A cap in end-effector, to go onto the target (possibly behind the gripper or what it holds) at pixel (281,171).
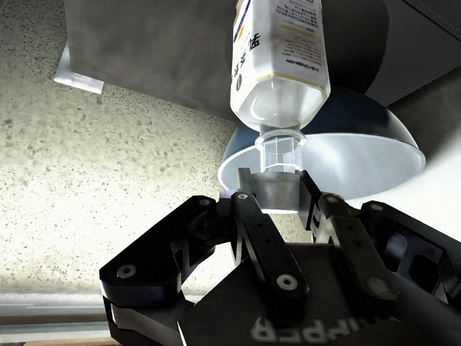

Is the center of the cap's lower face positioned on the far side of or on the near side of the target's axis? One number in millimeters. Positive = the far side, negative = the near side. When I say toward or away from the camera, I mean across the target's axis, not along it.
-2.9
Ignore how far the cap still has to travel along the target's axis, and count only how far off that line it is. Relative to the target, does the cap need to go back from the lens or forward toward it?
Back from the lens, 2.9 mm.
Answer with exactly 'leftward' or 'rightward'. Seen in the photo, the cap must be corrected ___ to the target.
rightward
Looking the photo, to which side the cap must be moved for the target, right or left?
Right
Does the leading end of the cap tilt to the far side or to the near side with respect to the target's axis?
Near side
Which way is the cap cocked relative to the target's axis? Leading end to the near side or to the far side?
Near side
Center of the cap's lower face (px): (273, 176)
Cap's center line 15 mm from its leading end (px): (273, 200)
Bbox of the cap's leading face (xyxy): [247, 171, 299, 180]
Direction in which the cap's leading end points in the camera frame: [0.03, -0.98, 0.20]
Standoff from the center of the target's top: 4.0 mm
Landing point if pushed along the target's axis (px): (273, 170)
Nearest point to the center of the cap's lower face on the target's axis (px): (281, 177)
